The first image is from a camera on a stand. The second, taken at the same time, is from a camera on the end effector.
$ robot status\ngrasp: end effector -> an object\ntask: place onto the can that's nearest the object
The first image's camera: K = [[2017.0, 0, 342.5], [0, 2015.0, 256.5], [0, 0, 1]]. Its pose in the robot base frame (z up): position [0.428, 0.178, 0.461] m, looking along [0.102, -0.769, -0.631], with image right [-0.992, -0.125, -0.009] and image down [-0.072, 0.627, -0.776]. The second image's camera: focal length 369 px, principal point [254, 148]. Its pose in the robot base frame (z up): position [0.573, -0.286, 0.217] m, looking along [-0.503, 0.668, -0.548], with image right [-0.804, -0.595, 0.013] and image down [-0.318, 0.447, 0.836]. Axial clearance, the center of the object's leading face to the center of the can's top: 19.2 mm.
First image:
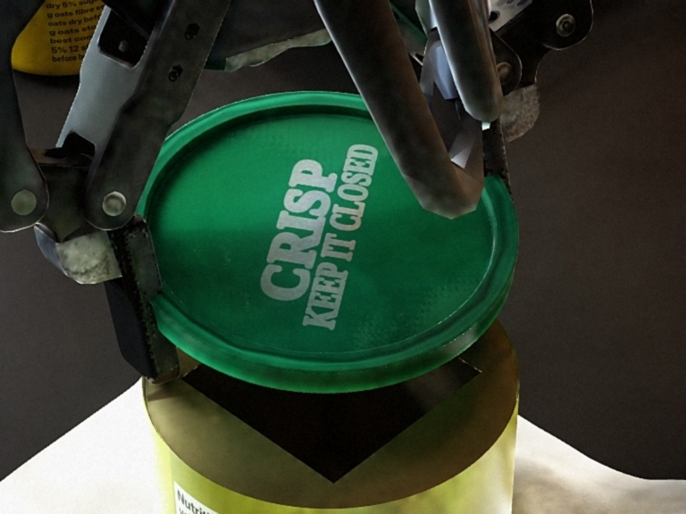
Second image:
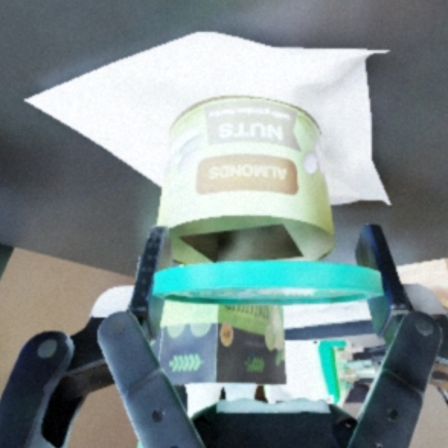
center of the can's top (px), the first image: [330, 373]
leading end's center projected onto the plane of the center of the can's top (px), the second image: [264, 232]
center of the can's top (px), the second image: [245, 247]

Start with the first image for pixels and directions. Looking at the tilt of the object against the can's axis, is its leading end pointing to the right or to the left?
left

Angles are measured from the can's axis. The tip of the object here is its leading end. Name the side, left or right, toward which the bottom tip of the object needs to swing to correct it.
right
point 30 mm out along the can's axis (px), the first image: [328, 268]
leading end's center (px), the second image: [266, 278]

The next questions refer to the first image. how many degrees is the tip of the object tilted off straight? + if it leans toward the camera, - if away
-7°
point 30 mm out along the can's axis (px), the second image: [245, 317]
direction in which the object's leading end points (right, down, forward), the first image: [-0.04, 0.70, 0.71]
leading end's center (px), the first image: [319, 244]
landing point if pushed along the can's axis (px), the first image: [320, 310]

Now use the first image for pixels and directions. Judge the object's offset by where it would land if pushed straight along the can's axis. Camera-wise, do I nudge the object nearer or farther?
nearer

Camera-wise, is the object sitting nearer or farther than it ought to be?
farther
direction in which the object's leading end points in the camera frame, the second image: [0.00, -0.90, 0.44]
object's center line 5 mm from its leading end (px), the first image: [320, 228]

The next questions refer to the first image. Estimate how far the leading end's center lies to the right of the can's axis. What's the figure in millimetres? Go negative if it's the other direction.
-1.9

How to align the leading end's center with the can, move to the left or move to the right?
right
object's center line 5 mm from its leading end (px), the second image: [266, 292]

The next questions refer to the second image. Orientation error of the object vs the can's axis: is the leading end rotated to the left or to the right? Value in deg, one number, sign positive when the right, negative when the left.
1

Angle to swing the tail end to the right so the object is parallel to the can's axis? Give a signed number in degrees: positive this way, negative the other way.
1

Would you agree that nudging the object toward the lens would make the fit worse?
Yes

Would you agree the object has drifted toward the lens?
Yes
